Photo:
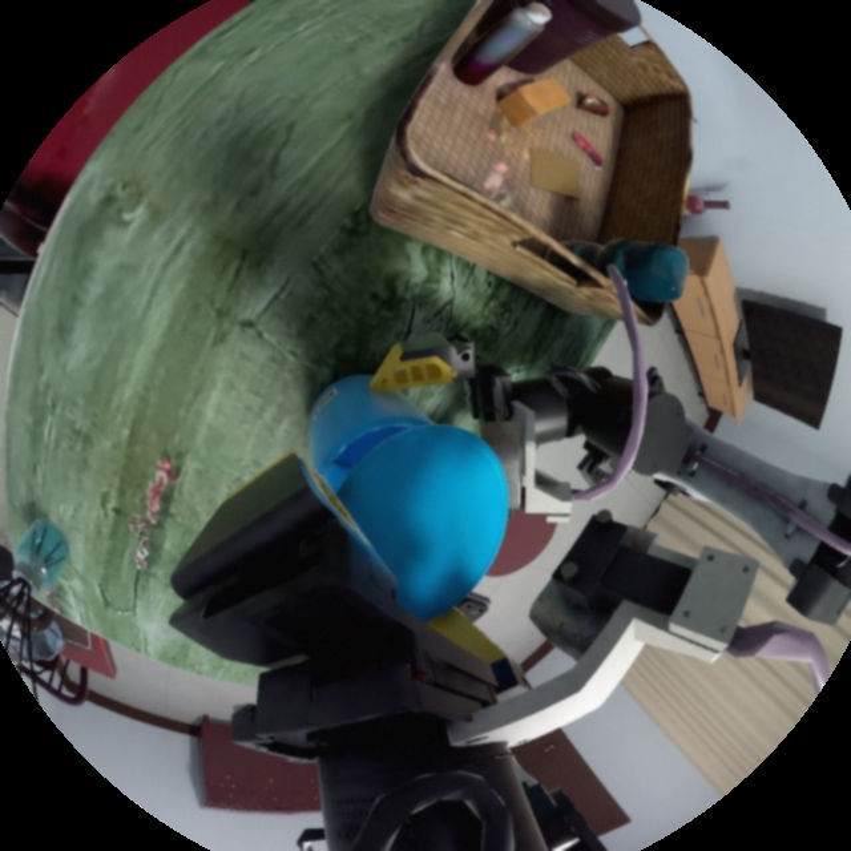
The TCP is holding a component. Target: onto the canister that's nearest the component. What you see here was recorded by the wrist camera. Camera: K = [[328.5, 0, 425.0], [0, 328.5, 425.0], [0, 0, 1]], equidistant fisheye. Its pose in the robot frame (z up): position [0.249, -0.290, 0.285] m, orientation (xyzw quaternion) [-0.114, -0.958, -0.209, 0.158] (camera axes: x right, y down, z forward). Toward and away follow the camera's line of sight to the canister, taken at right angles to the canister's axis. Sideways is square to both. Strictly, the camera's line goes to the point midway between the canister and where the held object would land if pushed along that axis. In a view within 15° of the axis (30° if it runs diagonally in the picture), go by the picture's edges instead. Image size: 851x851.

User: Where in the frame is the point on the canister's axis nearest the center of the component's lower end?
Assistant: [427, 555]
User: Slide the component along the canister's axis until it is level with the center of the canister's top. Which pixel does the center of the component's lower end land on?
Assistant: [391, 469]
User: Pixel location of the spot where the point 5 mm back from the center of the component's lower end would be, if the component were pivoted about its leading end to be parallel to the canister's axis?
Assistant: [431, 540]
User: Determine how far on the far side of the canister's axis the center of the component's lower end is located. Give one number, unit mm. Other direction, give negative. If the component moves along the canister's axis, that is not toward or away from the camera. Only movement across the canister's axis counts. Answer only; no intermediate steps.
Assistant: -14.0
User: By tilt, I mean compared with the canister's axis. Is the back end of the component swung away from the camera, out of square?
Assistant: No
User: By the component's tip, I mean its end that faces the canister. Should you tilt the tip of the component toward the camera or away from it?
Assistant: toward
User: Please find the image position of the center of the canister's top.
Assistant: [392, 489]
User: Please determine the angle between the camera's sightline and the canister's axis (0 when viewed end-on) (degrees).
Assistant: 36
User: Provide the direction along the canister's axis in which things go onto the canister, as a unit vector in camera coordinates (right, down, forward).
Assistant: [-0.35, -0.36, 0.86]
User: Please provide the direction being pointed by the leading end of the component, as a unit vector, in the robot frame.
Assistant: [0.29, 0.16, -0.94]
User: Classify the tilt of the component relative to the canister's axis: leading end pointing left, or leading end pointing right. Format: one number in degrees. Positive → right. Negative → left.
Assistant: -18
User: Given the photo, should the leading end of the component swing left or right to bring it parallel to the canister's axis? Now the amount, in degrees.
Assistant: 18° right
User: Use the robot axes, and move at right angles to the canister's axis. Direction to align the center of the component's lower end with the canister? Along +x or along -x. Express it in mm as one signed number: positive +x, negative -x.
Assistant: 2.2
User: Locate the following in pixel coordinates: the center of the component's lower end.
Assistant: [427, 533]
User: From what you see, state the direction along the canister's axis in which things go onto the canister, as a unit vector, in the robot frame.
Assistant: [0.00, 0.00, -1.00]
